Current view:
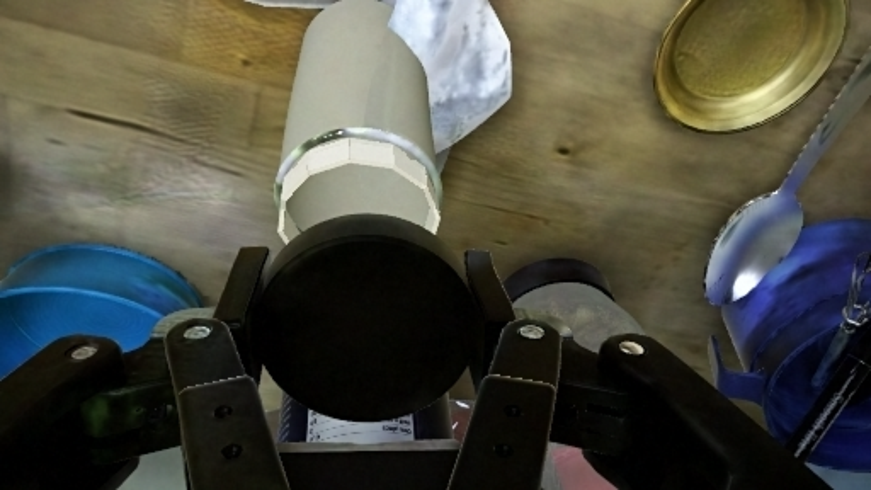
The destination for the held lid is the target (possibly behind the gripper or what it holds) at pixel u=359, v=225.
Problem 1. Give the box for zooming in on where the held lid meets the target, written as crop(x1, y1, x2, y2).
crop(150, 110, 520, 480)
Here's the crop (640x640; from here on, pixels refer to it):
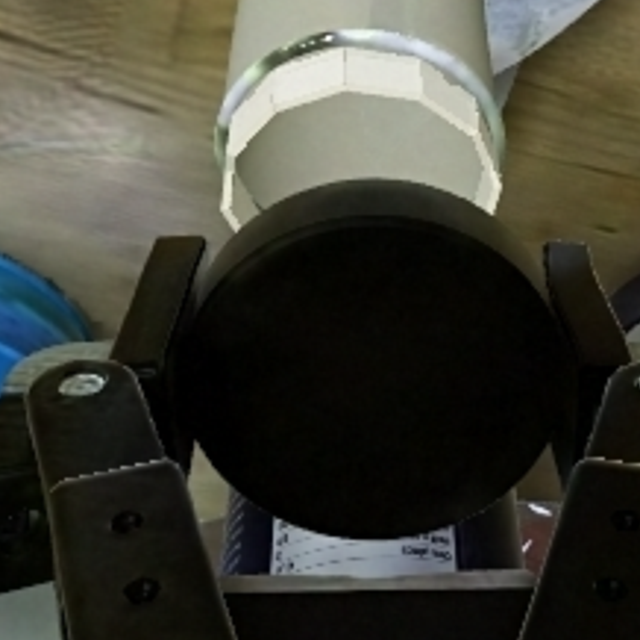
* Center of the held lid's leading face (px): (376, 341)
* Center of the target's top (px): (362, 198)
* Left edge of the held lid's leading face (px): (192, 343)
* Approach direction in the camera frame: [-0.08, -0.67, 0.74]
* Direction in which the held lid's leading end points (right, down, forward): [-0.09, -0.43, 0.90]
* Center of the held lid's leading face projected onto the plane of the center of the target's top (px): (374, 200)
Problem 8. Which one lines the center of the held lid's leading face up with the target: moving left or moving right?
Left
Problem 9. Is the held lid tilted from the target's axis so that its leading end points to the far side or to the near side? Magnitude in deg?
17° to the far side
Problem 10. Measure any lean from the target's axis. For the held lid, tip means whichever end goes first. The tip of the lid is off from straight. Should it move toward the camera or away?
toward
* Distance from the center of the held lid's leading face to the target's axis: 0.20 cm
